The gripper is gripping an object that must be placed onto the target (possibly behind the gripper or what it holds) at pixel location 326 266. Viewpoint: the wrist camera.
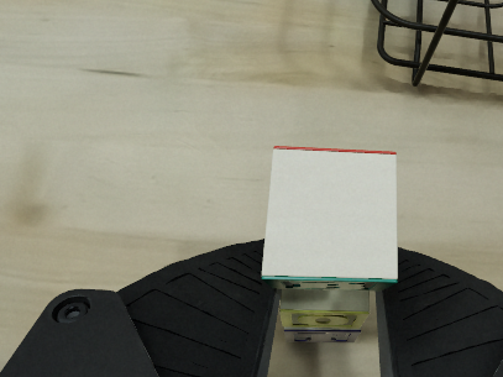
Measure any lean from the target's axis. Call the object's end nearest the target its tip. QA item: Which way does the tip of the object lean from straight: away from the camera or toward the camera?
The tip leans 9.5° away from the camera.
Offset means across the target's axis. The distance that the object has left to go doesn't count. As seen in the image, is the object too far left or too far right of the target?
Too far left
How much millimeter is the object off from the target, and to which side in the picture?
0.7 mm to the left
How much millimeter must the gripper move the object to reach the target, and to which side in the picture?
0.7 mm to the right
